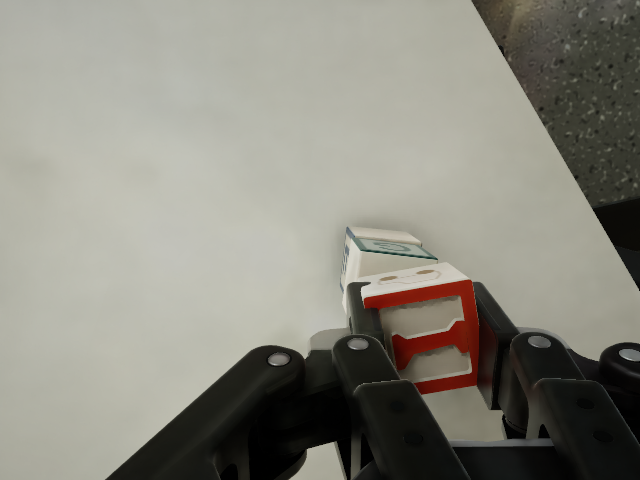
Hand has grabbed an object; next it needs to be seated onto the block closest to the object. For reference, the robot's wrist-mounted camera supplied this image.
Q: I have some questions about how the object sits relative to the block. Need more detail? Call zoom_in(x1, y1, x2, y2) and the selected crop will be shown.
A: zoom_in(310, 220, 530, 440)
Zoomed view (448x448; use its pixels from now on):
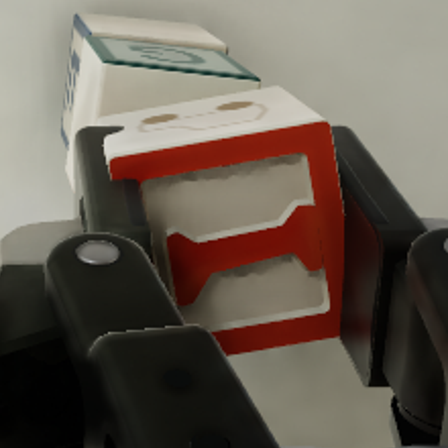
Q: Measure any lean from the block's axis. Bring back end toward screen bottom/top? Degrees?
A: Toward screen bottom, 3°
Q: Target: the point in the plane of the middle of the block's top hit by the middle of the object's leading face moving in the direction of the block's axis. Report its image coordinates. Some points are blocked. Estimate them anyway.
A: [170, 147]
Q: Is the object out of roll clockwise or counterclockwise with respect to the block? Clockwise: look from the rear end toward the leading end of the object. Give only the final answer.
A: Counterclockwise
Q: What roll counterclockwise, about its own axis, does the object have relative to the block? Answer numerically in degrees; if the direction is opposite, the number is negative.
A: +18
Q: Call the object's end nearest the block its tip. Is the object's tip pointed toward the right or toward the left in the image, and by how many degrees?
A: Toward the right, 4°
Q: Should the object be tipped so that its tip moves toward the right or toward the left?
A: Its tip should move toward the left.
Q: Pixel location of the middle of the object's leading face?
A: [202, 190]
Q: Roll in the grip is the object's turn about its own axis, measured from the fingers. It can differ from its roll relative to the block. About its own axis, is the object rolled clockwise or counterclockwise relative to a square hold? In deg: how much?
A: 10° counterclockwise
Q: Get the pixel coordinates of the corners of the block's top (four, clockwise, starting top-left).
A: [102, 59], [264, 78], [238, 234], [80, 218]
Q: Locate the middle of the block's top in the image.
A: [171, 148]
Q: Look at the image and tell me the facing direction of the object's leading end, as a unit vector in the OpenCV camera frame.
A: [0.01, -0.12, 0.99]
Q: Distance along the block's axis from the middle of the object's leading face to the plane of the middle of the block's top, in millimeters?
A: 26.9 mm
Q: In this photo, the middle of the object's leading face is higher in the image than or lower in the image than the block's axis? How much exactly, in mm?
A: 0.3 mm higher
